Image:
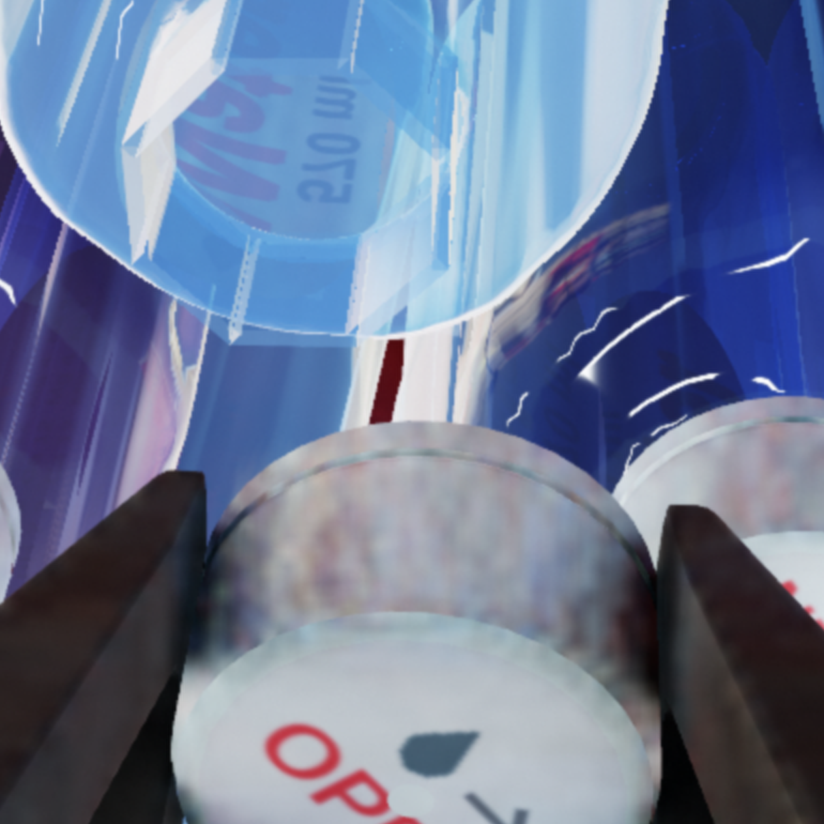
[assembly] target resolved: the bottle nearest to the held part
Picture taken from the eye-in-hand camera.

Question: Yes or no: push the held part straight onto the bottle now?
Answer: No. Move the held part 14 mm left and 13 mm towards the camera. Then guide it straight on.

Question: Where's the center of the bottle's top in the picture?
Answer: (286, 209)

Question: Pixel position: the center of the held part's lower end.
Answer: (427, 602)

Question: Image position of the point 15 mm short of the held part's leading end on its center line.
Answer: (415, 750)

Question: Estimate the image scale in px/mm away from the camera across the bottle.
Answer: 11.5

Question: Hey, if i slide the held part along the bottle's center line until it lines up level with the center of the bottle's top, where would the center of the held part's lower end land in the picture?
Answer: (446, 371)

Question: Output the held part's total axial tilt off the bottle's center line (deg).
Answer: 1°
